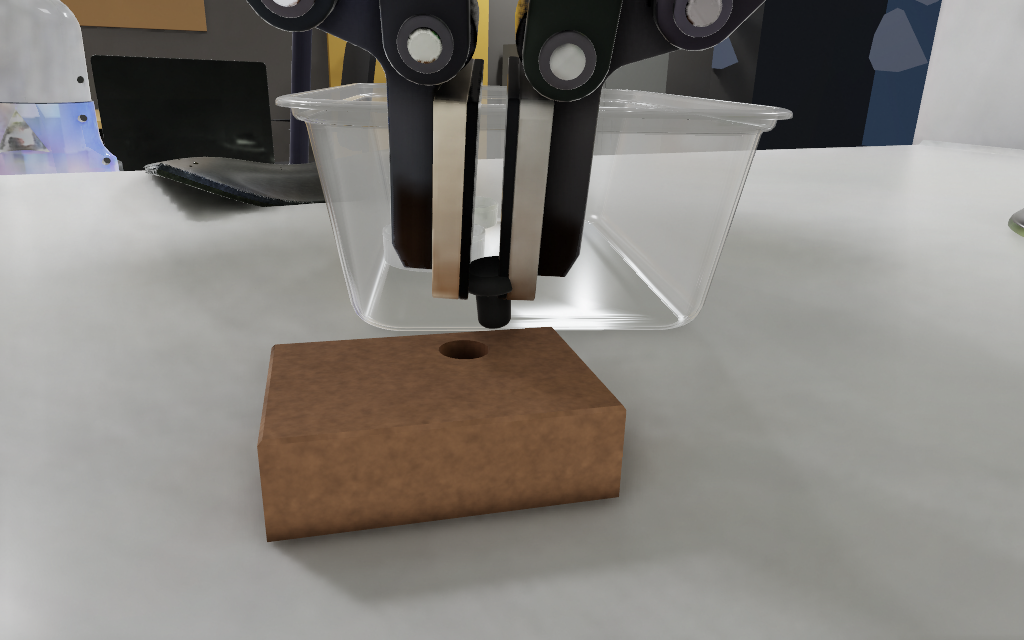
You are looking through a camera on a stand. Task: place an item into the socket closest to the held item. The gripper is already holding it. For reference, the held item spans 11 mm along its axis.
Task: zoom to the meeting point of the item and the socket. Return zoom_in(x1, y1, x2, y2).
zoom_in(420, 220, 620, 420)
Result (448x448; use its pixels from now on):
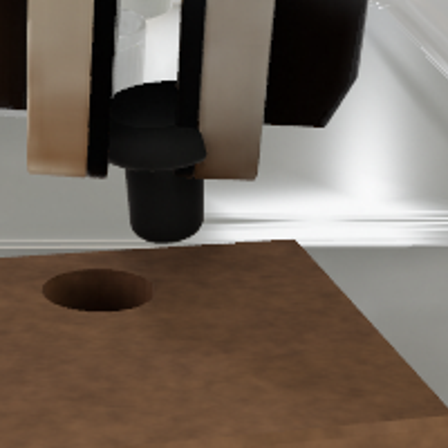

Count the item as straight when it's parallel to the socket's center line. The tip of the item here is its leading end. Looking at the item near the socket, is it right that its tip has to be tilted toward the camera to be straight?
Yes

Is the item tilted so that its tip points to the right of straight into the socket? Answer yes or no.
yes

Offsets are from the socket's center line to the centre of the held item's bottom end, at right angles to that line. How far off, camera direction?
6.7 mm too far from the camera.

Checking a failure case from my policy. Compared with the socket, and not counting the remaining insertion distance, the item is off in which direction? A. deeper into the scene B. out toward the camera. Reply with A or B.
A

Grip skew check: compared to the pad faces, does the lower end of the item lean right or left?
right
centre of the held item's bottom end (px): (167, 229)
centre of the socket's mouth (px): (99, 289)
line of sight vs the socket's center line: 68°
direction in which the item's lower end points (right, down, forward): [0.04, 0.87, 0.49]
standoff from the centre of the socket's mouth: 0.26 cm
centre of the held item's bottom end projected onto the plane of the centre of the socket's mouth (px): (167, 259)
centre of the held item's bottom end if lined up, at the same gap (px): (99, 258)
